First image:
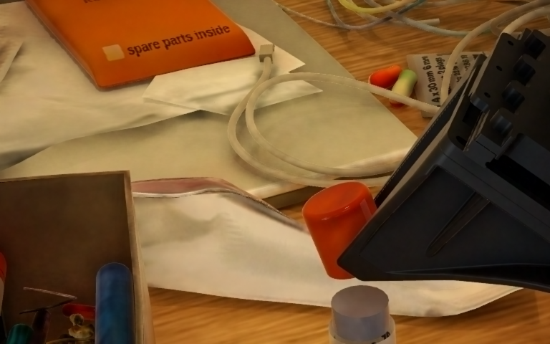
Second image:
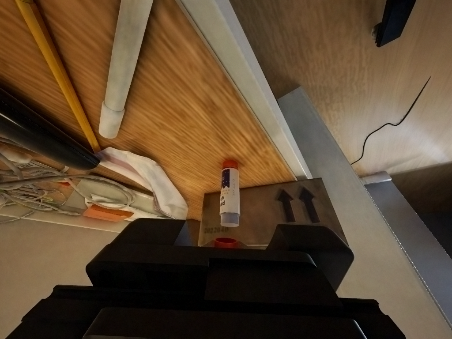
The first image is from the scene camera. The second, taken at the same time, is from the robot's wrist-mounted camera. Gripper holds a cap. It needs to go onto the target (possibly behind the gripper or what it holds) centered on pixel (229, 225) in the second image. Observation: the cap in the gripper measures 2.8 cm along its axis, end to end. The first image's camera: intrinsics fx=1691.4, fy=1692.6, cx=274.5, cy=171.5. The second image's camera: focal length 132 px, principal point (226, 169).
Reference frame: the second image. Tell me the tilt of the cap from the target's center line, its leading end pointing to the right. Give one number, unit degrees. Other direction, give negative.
1
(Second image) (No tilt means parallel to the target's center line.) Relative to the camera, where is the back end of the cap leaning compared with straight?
Away from the camera
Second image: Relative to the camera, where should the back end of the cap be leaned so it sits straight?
Toward the camera
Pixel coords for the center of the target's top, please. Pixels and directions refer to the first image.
(359, 301)
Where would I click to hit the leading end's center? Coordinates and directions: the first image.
(360, 260)
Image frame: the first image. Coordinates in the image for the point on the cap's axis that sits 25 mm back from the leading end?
(337, 203)
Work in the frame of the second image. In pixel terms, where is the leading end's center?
(226, 240)
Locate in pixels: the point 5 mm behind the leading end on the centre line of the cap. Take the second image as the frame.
(225, 245)
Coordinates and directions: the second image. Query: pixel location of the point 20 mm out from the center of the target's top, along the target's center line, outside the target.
(229, 244)
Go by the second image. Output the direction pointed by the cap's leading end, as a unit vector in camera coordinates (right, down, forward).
[0.06, -0.96, 0.28]
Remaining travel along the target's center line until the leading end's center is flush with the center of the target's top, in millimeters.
16.0 mm
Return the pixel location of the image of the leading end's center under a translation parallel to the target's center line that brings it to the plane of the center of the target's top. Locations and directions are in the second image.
(226, 224)
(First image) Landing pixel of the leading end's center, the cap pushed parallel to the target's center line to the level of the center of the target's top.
(362, 295)
